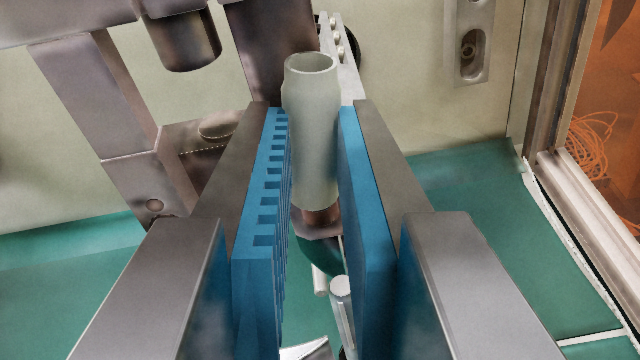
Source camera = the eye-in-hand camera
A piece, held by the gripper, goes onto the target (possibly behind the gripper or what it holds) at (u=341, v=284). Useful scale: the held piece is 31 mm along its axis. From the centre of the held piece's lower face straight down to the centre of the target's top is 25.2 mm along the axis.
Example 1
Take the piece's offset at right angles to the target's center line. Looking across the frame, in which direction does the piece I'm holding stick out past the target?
To the left.
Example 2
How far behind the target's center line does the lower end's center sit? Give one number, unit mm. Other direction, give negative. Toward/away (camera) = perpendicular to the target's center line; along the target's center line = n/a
7.1
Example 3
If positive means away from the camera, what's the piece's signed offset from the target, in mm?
+7.1 mm
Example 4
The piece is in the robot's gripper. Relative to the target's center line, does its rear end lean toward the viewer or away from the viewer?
away
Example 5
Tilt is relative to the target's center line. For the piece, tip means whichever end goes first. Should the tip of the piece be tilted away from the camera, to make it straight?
Yes
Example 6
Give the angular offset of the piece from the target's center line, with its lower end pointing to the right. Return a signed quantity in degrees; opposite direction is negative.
-10
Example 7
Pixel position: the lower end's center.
[313, 194]
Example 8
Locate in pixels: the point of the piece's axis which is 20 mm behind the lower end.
[311, 114]
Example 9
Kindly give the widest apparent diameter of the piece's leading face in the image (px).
51 px
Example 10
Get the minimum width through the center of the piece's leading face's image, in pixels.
33 px
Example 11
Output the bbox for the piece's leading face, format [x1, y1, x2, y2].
[287, 178, 338, 212]
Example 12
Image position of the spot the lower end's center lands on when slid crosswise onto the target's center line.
[325, 216]
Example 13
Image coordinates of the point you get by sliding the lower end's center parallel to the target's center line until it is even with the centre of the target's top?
[330, 263]
